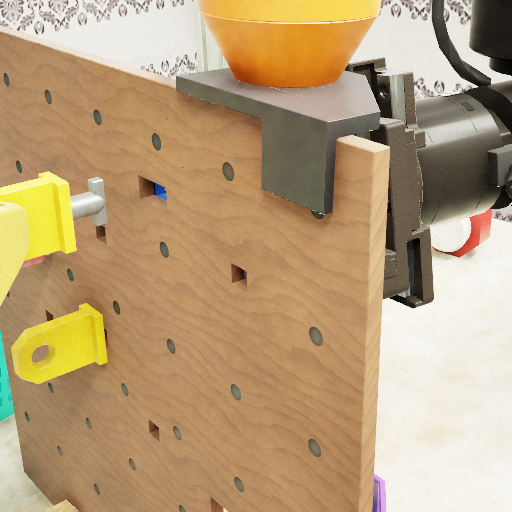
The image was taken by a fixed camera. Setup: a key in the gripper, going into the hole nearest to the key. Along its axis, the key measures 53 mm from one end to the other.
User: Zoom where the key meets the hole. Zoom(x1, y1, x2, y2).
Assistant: zoom(0, 120, 220, 340)
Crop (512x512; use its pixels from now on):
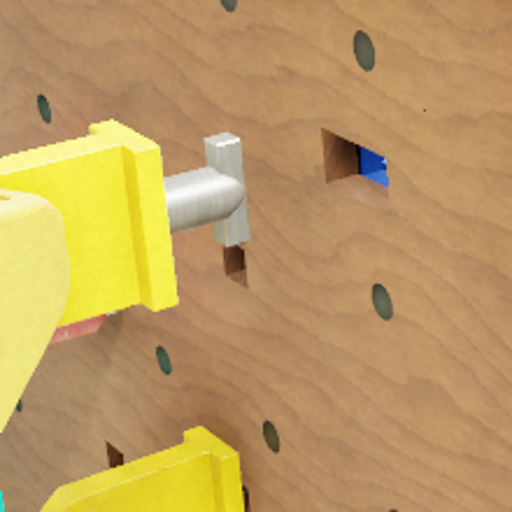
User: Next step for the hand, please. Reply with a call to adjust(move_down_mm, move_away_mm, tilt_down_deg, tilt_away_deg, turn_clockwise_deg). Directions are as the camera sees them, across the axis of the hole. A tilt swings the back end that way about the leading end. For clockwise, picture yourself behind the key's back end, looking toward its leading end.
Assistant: adjust(2.3, 0.8, 0, -1, 0)
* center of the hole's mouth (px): (355, 170)
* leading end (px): (239, 187)
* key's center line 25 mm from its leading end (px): (79, 230)
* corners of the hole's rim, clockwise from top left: (321, 128), (386, 158), (390, 214), (326, 182)
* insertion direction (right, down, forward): [0.78, -0.28, 0.56]
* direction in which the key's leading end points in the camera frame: [0.79, -0.27, 0.55]
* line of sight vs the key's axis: 65°
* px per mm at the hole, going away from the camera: 3.2
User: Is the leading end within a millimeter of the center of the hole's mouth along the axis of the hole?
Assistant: no
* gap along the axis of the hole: 20 mm
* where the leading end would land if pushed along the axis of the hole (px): (353, 155)
